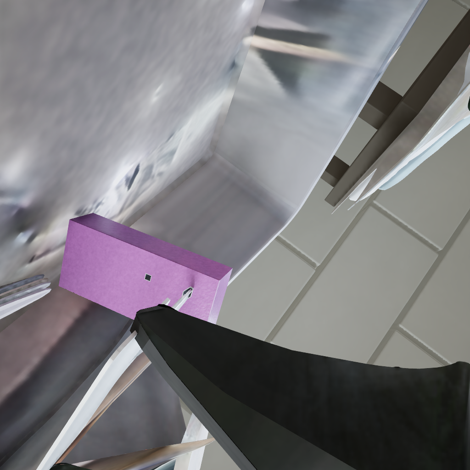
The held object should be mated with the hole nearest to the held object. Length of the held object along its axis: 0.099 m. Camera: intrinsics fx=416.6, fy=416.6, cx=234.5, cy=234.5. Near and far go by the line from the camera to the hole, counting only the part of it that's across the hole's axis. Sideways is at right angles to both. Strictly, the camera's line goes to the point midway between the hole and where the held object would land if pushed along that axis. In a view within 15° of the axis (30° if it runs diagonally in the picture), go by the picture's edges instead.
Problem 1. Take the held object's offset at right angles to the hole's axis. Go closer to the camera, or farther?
Farther.
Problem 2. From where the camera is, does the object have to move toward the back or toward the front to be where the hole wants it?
back
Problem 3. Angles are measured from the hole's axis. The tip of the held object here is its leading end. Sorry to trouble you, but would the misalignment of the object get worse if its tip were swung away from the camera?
Yes
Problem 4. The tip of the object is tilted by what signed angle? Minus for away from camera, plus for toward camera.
-2.7°
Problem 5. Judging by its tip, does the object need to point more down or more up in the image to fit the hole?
down
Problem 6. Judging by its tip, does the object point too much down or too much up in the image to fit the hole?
up
